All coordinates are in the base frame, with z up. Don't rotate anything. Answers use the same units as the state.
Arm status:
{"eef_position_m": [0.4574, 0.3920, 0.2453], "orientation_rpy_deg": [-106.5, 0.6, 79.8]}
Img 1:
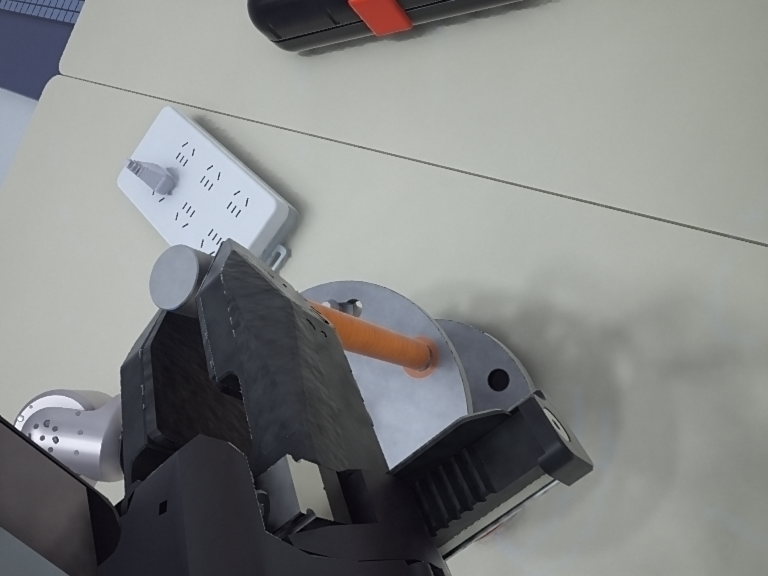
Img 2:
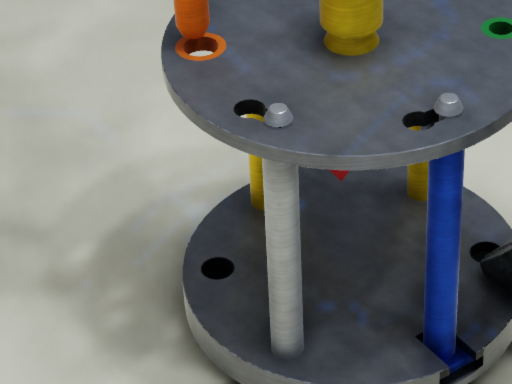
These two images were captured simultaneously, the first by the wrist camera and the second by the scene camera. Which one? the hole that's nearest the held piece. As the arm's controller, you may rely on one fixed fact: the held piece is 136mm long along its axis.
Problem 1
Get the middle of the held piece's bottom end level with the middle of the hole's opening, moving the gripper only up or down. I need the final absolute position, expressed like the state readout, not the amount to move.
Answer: [0.4574, 0.3920, 0.2406]
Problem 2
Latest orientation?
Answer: [-106.5, 0.6, 79.8]
